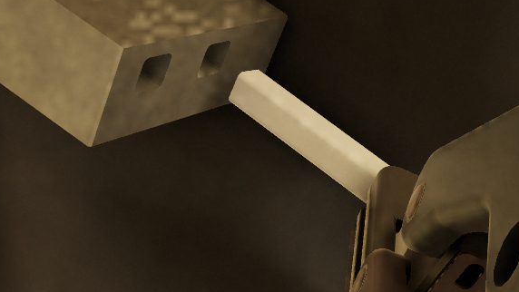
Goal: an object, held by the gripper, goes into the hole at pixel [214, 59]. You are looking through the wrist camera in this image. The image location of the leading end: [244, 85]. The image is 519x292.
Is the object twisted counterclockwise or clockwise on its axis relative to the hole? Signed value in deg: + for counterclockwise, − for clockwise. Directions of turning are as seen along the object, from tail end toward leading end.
-1

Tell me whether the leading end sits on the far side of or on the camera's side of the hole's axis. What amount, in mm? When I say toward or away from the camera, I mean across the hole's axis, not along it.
Far side, 6.4 mm

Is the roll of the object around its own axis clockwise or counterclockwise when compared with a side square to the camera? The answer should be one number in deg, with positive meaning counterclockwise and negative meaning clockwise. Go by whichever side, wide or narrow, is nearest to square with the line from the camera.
27

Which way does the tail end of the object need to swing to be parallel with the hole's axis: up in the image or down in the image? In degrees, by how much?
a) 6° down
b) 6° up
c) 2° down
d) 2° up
d

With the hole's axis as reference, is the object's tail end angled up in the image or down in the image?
Down

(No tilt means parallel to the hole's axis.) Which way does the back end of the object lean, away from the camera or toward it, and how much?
Toward the camera, 4 degrees.

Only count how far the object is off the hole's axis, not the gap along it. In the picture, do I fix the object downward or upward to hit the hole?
Fix it upward in the picture.

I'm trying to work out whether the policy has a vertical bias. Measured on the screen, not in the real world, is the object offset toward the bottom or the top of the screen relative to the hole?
Bottom

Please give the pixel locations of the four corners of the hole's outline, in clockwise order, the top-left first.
[208, 45], [231, 39], [219, 72], [195, 78]

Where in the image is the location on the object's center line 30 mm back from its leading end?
[355, 168]

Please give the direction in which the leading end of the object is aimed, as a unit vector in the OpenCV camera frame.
[-0.78, -0.57, 0.24]

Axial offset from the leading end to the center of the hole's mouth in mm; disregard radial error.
5.5 mm

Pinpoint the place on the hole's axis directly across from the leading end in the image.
[235, 73]

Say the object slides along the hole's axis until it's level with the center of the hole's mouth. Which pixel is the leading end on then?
[223, 71]

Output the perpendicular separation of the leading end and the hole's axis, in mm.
6.4 mm
